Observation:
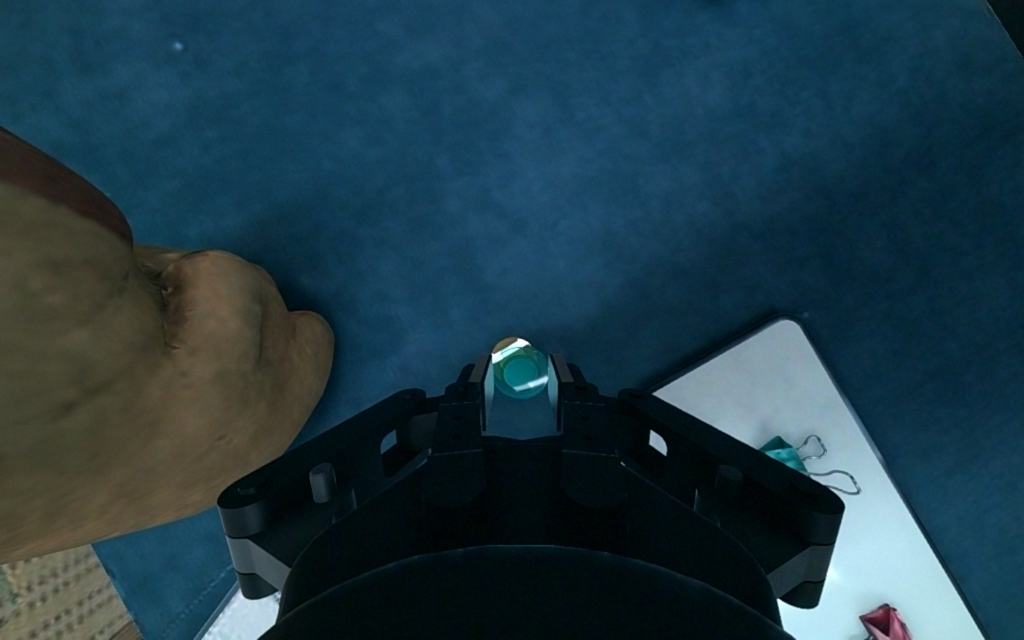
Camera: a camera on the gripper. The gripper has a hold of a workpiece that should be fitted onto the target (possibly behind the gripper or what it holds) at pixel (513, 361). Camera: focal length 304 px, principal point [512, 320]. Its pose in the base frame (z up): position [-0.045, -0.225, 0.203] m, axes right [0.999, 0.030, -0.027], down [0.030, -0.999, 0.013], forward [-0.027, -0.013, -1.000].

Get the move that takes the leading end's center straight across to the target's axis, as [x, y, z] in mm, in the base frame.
[-4.5, -0.3, 0.0]
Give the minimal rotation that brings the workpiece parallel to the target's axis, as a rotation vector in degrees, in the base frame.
[-18, -1, 0]
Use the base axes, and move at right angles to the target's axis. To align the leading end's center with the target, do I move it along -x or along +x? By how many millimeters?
-x, 4.5 mm
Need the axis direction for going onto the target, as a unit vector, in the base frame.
[0.00, 0.00, -1.00]
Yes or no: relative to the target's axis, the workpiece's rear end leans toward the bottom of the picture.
Yes
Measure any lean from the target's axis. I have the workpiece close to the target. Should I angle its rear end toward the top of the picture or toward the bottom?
Top
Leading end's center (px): [520, 369]
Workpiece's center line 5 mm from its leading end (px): [520, 373]
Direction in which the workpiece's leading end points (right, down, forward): [0.02, -0.32, 0.95]
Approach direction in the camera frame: [0.03, -0.01, 1.00]
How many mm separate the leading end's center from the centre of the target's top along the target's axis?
Can't tell exactly when looking along the axis: probably 26 to 47 mm. A look from the side would help.
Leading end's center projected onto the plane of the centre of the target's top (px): [520, 360]
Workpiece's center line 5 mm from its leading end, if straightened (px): [520, 371]
